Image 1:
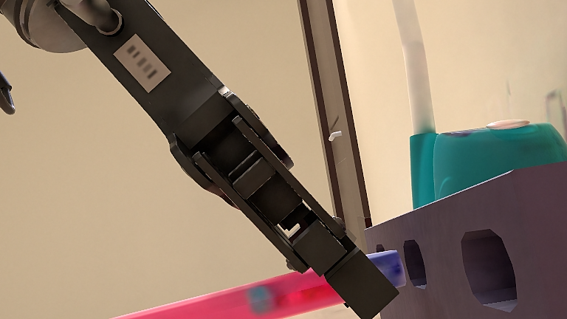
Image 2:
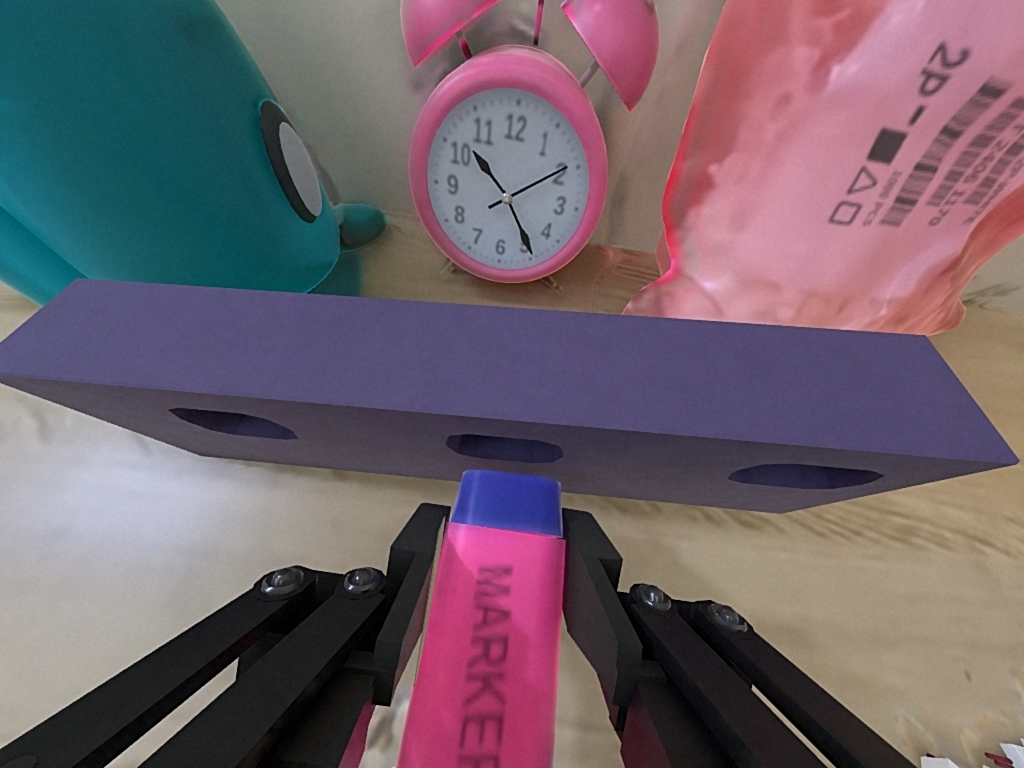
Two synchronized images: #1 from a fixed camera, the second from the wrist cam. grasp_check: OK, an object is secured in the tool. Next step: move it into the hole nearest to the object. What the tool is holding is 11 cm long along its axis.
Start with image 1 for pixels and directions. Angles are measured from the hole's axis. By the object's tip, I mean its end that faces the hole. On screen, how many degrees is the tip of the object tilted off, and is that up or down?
3°, up

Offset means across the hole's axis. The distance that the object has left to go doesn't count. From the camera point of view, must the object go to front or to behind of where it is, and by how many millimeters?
To behind, 2.5 mm

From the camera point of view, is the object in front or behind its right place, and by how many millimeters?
In front, 2.5 mm

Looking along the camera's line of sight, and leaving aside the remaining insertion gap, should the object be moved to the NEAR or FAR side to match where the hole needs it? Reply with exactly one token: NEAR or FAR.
FAR
